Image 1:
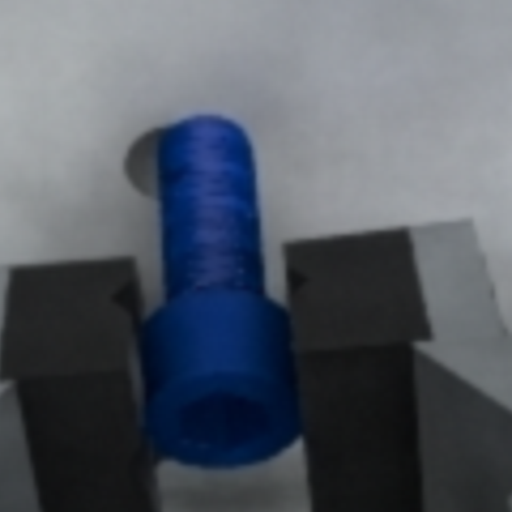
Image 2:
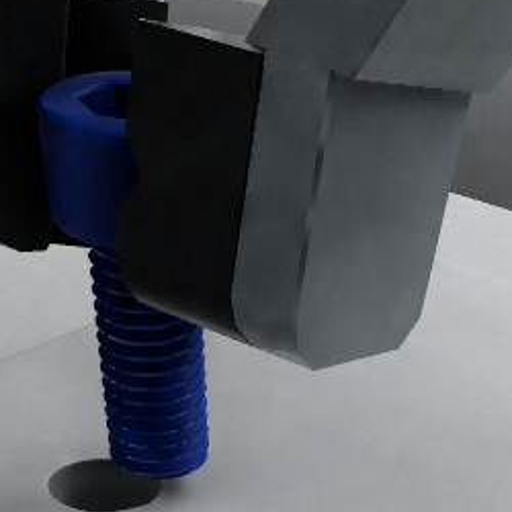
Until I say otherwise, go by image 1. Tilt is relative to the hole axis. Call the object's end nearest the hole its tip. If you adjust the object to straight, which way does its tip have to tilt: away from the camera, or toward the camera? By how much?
Away from the camera, 6 degrees

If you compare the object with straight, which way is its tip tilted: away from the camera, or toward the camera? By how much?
Toward the camera, 6 degrees

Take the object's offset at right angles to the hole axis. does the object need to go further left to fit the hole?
yes

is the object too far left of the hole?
no

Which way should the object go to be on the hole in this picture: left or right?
left

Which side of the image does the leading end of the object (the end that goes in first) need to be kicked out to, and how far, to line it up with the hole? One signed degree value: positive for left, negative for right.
-2°

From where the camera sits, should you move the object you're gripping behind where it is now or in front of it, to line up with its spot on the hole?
Behind

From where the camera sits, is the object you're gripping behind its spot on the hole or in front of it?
In front
